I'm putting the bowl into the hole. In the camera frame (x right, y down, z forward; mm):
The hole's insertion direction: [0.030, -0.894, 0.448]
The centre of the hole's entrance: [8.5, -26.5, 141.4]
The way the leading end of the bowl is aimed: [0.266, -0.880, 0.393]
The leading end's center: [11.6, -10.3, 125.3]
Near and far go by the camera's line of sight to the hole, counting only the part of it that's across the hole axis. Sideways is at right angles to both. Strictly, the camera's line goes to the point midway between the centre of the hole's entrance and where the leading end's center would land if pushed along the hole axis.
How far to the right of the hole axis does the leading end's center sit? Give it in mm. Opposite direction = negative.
4.3
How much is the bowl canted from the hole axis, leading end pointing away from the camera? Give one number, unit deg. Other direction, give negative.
-1.6
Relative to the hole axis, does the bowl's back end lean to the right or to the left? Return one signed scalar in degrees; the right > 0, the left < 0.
-13.9
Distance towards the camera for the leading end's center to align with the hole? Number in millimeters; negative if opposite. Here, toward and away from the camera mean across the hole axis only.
-6.9
